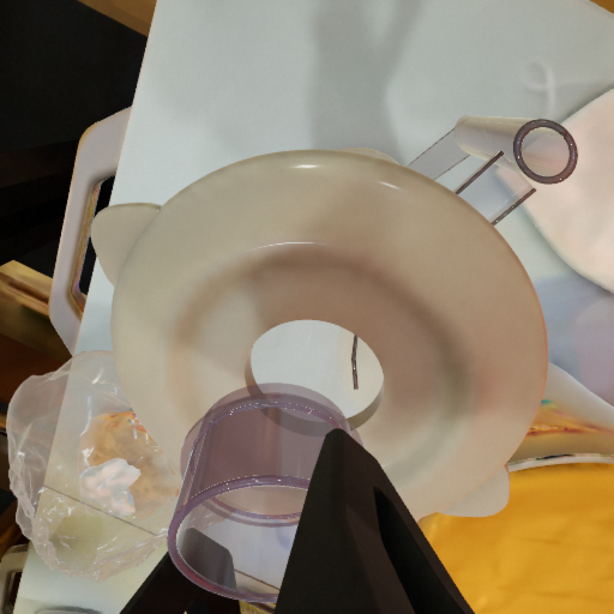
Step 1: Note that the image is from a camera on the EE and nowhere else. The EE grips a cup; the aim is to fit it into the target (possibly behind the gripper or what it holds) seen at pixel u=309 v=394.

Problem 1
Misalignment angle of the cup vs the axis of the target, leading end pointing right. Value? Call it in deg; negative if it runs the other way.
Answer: -11
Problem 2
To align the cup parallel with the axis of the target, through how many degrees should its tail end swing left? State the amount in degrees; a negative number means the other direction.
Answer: 11
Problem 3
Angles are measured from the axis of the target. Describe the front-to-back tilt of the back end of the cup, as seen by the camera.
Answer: Leaning away from the camera
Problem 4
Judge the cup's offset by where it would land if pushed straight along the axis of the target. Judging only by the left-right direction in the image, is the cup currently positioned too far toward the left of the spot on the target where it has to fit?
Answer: Yes
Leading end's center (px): (275,441)
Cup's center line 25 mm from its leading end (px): (271,530)
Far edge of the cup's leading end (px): (262,491)
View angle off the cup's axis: 47°
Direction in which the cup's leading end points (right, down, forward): [-0.03, -0.50, 0.86]
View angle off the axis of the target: 38°
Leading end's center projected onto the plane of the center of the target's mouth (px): (290,391)
